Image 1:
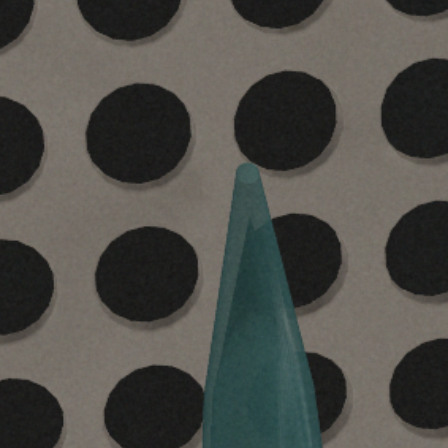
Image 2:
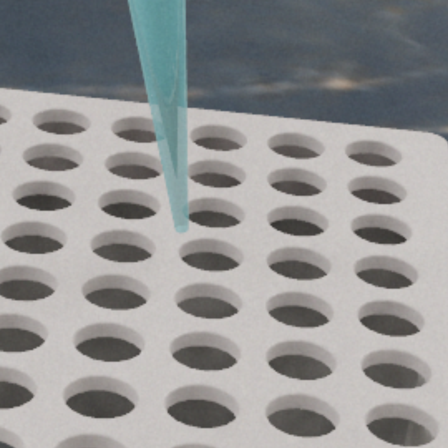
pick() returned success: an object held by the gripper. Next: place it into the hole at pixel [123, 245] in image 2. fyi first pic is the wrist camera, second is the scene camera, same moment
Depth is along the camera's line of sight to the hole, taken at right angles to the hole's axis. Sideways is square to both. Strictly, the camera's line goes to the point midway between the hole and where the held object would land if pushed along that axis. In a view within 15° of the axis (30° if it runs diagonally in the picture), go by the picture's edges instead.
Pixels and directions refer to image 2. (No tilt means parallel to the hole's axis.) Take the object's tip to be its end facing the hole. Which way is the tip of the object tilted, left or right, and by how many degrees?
Right, 9 degrees
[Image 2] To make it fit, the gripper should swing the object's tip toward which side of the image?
Left
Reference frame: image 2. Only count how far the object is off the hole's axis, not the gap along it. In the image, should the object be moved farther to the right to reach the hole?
No
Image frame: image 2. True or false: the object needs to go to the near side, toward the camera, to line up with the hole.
False
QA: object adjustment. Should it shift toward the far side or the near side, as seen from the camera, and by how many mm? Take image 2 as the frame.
Far side, 2.2 mm
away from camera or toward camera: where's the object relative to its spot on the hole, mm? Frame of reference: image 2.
toward camera, 2.2 mm
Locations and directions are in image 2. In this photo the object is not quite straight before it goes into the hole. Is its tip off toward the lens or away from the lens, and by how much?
Away from the lens, 8°
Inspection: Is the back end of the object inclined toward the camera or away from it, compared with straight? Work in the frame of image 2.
The back end is inclined 8° toward the camera.
